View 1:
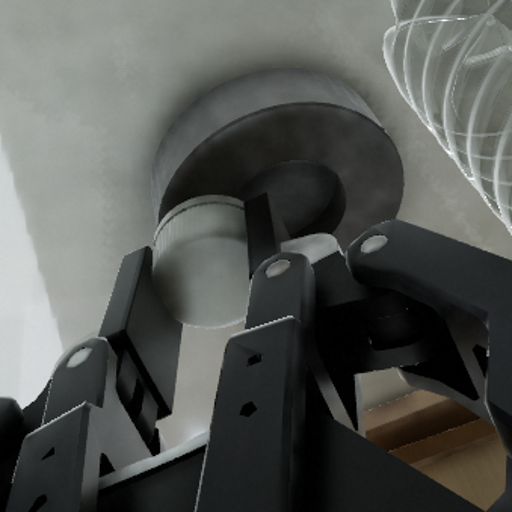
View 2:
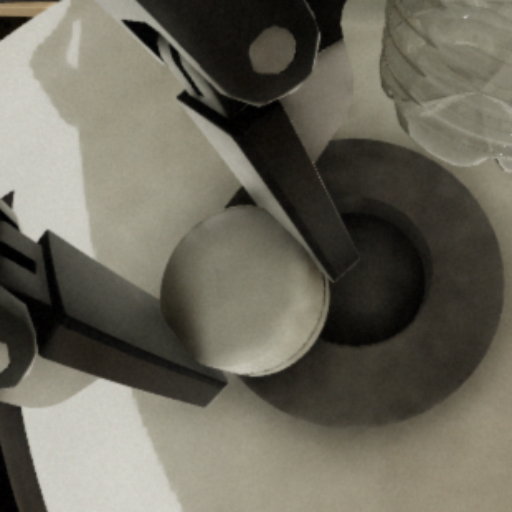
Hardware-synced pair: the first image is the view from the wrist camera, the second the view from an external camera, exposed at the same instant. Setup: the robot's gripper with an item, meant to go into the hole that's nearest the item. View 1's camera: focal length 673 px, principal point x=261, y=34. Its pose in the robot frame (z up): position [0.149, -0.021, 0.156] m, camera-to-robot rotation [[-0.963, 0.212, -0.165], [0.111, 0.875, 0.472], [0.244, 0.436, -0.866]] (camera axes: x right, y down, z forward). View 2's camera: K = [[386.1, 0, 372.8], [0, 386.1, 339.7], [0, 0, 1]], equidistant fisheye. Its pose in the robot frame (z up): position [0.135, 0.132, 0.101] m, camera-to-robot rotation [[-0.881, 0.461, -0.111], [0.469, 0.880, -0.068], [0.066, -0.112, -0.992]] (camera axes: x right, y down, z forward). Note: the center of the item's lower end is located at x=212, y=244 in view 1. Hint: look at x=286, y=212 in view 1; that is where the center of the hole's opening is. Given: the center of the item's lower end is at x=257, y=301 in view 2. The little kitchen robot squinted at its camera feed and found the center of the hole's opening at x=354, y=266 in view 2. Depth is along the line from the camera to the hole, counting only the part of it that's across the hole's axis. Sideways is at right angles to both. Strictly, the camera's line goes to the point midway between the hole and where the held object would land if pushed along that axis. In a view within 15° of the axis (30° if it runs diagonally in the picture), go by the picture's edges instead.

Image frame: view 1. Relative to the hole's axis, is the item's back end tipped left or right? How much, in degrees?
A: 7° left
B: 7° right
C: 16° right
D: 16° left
A
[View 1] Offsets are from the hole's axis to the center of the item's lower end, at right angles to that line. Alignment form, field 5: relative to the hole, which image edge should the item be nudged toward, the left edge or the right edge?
Right edge
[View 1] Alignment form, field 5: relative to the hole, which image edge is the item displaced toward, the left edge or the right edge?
Left edge
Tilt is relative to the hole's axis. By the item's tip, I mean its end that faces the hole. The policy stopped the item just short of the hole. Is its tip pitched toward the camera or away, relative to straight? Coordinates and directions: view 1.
Its tip is pitched away from the camera.
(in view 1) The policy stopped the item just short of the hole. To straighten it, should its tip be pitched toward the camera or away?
Its tip should be pitched toward the camera.
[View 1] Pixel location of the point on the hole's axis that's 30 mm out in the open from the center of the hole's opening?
x=321, y=296
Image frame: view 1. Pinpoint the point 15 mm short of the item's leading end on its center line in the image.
x=213, y=283
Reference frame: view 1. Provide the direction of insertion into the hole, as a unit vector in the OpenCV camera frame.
[-0.24, -0.44, 0.87]
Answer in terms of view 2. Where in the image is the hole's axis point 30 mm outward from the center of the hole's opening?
x=359, y=207
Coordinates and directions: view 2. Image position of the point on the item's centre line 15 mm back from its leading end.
x=223, y=278
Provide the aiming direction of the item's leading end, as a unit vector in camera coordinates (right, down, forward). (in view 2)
[0.11, 0.17, 0.98]
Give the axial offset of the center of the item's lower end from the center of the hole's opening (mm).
5.6 mm
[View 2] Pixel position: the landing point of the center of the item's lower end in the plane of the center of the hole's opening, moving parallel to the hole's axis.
x=263, y=306
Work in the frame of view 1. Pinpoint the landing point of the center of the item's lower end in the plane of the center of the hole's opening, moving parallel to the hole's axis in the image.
x=208, y=229
